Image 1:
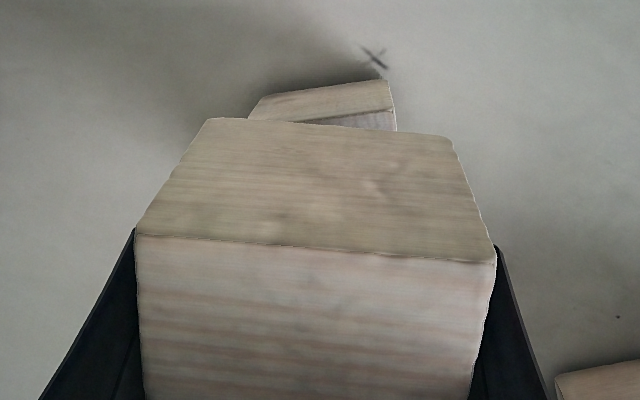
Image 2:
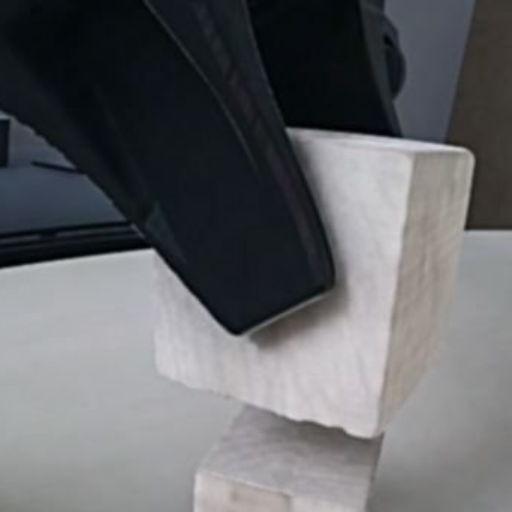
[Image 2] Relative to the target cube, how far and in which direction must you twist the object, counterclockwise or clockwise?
Twist it 13° counterclockwise.

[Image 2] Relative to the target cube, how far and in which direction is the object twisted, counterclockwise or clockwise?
It's twisted 13° clockwise.

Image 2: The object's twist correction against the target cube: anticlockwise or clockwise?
The twist correction is anticlockwise.

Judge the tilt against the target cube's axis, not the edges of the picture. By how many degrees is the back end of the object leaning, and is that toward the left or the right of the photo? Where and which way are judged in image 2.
5°, toward the left.
